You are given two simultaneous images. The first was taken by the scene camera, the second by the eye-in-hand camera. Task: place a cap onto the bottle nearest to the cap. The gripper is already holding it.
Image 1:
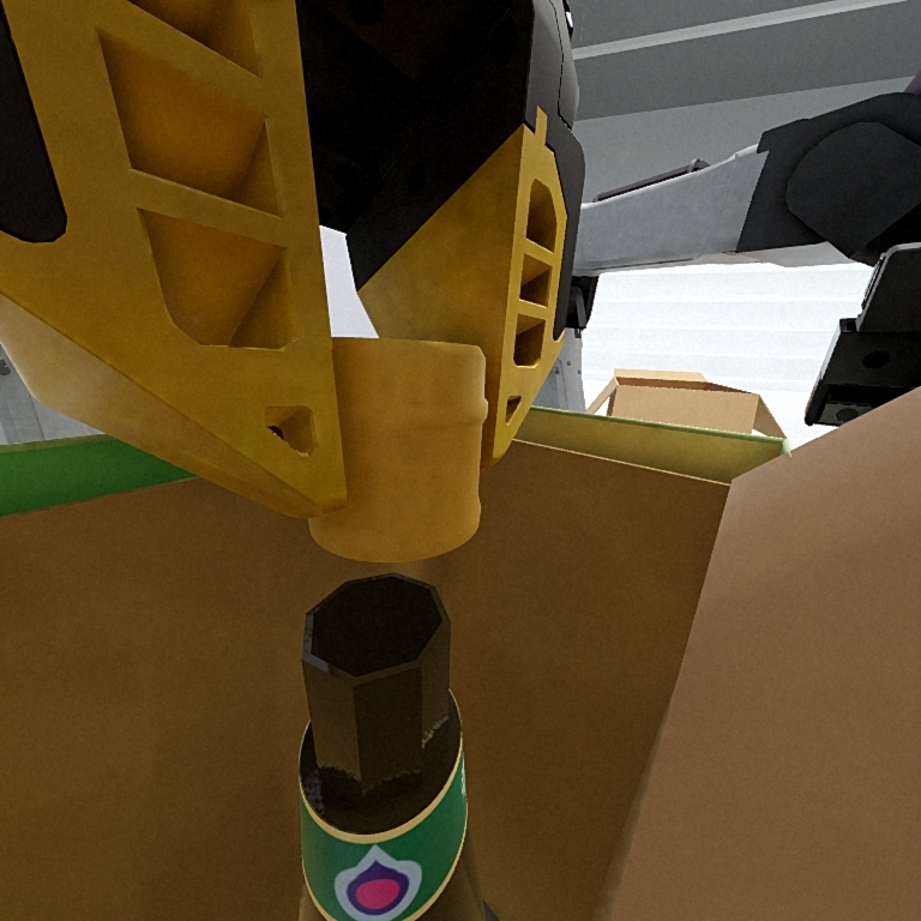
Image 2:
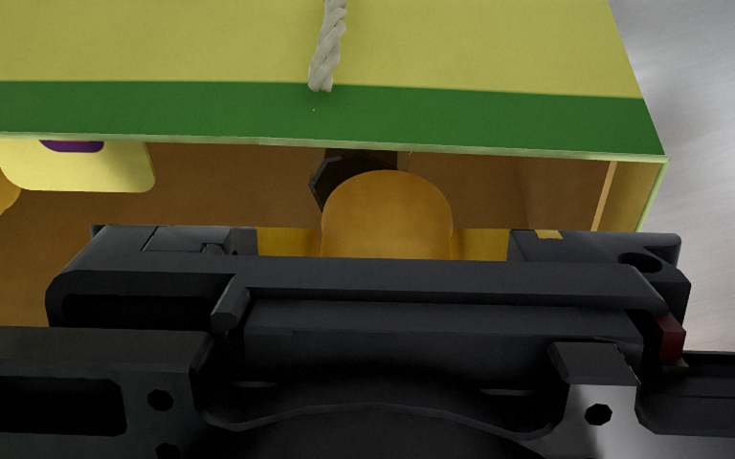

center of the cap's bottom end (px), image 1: (398, 515)
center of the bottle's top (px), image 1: (377, 616)
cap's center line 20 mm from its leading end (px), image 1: (397, 420)
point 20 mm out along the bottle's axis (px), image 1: (373, 525)
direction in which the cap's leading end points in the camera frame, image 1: [-0.04, 0.96, 0.29]
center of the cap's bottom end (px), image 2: (387, 220)
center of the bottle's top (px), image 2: (358, 190)
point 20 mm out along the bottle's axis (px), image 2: (352, 239)
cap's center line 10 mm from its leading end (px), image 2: (386, 247)
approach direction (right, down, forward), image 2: [0.07, -0.69, 0.72]
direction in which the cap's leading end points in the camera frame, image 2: [0.04, -0.69, 0.73]
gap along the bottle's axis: 16.9 mm
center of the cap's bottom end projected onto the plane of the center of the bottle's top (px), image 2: (389, 179)
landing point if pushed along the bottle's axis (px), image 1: (399, 584)
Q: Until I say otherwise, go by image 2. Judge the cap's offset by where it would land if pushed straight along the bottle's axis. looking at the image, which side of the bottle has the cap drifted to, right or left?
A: right
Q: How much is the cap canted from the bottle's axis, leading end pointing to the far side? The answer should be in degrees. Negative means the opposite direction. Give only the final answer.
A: +1
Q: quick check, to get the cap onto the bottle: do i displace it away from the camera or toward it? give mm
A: away from the camera, 5.2 mm
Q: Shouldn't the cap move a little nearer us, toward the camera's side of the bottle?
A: No
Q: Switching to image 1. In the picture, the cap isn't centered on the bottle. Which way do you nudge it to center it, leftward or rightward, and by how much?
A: Leftward, 4.7 mm
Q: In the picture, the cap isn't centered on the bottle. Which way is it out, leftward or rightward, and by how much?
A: Rightward, 4.7 mm
